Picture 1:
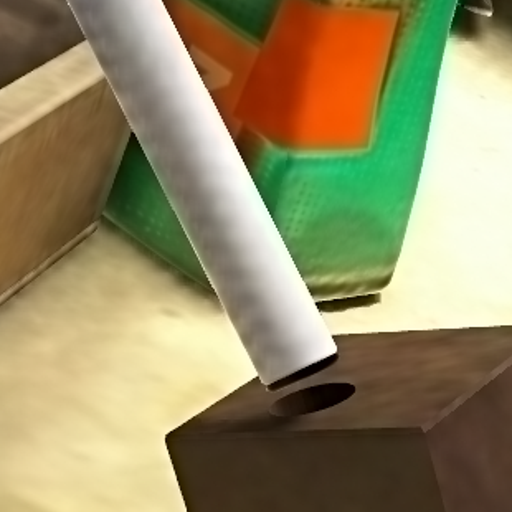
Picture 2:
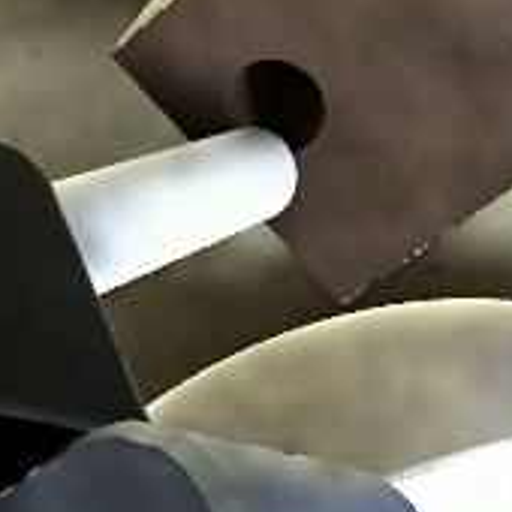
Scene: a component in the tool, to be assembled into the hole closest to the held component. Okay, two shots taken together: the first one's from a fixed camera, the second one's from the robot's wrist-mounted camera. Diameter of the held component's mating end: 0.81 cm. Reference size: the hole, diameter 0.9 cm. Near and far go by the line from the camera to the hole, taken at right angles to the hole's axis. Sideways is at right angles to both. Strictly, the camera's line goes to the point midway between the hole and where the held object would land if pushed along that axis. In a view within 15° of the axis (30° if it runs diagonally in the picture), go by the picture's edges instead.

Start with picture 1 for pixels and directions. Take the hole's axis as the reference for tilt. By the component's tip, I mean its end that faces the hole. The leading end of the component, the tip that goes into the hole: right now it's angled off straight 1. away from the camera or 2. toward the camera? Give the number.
2

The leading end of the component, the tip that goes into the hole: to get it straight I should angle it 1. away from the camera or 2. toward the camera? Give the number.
1

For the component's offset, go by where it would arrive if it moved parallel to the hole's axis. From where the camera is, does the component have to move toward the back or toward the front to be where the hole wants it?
back

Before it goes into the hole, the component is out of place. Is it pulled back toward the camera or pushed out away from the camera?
Pulled back

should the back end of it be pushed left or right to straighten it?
right

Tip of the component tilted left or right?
Right

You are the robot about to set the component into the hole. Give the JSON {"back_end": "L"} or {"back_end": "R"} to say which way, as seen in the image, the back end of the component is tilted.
{"back_end": "L"}
